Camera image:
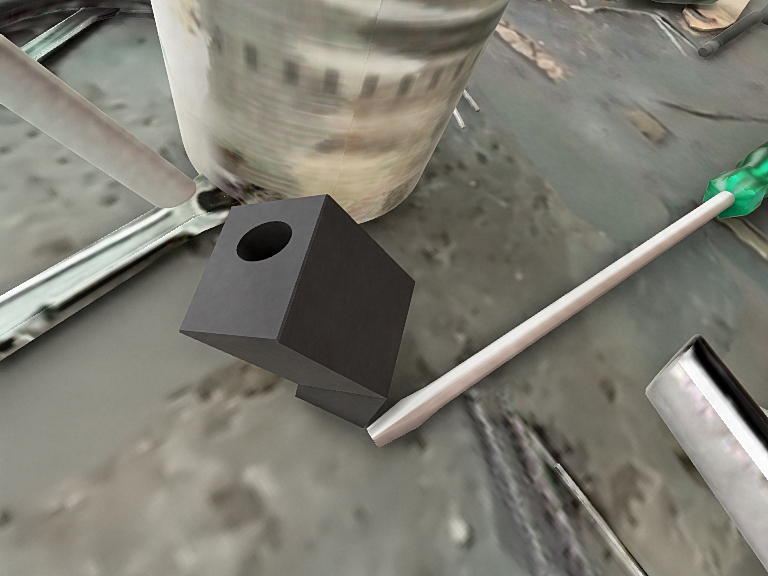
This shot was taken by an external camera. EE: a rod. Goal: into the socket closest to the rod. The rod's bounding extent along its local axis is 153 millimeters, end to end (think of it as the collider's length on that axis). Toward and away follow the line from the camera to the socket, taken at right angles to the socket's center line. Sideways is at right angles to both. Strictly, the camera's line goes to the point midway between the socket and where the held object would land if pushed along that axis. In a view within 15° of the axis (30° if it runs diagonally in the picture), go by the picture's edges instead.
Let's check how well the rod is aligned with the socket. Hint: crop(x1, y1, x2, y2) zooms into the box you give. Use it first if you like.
crop(0, 0, 430, 430)
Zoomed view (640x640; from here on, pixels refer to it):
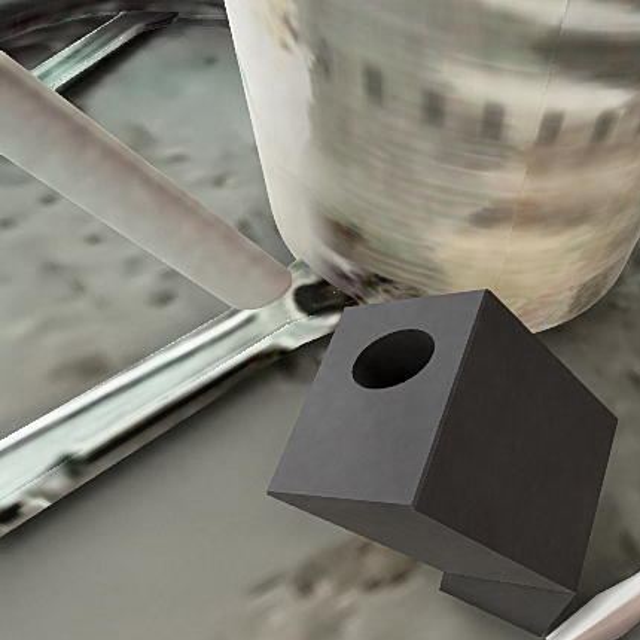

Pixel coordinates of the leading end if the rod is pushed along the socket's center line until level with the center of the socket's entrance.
(375, 369)

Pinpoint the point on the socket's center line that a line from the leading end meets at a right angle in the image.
(283, 278)

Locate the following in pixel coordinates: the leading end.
(264, 292)

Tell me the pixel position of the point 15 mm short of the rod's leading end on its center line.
(159, 217)

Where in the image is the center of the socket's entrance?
(391, 358)

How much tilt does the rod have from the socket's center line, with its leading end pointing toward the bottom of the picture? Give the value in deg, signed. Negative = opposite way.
0

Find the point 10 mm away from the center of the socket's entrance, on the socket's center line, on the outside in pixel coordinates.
(344, 323)

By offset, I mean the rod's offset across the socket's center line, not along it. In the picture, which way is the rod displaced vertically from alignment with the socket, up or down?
Down

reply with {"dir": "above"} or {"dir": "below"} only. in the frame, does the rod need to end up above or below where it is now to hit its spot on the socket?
{"dir": "above"}

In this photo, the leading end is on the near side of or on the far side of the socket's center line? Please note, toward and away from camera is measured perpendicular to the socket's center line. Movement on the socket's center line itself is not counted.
far side

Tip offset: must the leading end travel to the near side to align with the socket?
yes

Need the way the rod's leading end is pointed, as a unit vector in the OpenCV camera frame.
[0.49, 0.44, 0.75]

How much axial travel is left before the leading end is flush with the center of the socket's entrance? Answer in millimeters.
21.0 mm

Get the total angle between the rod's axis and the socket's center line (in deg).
1
